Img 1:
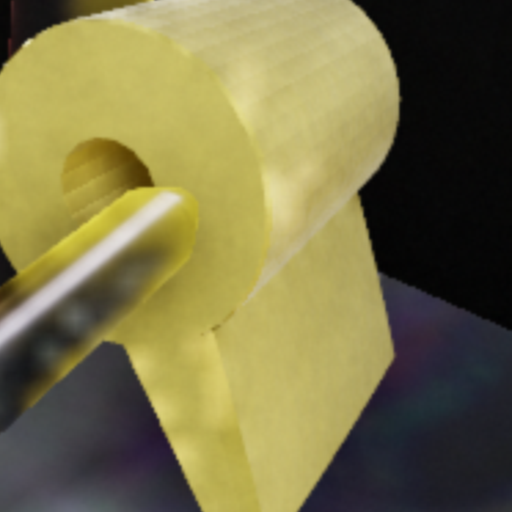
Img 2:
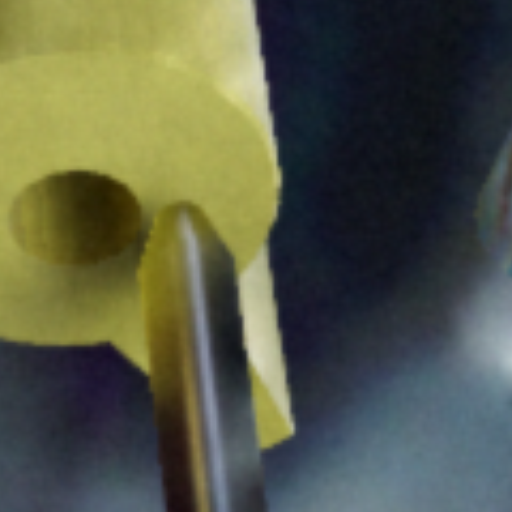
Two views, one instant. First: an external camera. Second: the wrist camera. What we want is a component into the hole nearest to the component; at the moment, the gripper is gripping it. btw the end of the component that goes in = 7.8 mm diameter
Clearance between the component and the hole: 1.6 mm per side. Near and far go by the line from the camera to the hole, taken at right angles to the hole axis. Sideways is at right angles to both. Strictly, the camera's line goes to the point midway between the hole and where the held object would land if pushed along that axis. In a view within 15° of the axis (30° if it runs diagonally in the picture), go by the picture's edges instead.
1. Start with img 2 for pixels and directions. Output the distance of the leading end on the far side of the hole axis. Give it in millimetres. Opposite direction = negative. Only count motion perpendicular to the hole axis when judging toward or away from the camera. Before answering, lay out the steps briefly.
Img 2: leading end at [180, 217], hole at [74, 220]
Img 1: leading end at [180, 207], hole at [107, 192]
Let g be the gap along the axis, d the offset away from img 2's camera, and s the offset to the right in img 2
s ≈ 8.6 mm
In img 2 it looks 0.4 mm out along the axis: 0.76 g + 0.65 d - 0.03 s = 0.4
In img 1 it looks 4.4 mm across the axis (down is positive): 0.84 d + 0.54 s = 4.4
Solving: g = 1.1 mm, d = -0.3 mm
Answer: -0.3

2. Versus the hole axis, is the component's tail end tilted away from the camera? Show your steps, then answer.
If it were straight, the component would be seen about 50° from end-on
It's seen about 55° from end-on
Its tail end leans 55 - 50 = 5° away from the camera, so its leading end points toward the camera
Answer: Yes

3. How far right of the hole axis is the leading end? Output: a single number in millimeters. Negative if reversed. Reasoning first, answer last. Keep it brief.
Leading end at [180, 217], hole at [74, 220]
Gap along the axis ≈ 1.2 mm
Pushed straight in, it lands at [178, 205]
Its miss has a component of 104.8 px right
Scale that way ≈ 12.13 px/mm
Offset = 104.8 / 12.13 = 8.6 mm
Answer: 8.6

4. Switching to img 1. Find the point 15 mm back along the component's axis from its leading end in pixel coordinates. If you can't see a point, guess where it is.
[91, 282]

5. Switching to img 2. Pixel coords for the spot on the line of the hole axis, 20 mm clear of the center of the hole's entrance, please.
[94, 431]

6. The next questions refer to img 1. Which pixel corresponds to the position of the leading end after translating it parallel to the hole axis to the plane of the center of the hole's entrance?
[185, 203]
